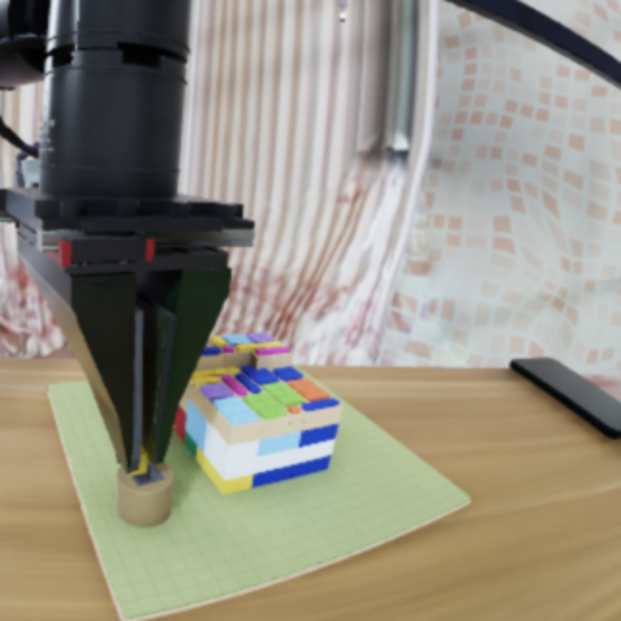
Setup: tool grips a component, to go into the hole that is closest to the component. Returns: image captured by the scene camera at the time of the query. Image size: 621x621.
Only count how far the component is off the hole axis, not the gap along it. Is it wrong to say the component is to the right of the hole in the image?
Yes
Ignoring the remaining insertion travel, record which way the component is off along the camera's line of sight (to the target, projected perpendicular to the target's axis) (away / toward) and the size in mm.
Toward, 4.5 mm
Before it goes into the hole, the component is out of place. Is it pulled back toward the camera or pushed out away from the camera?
Pulled back
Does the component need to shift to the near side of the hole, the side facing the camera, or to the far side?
far
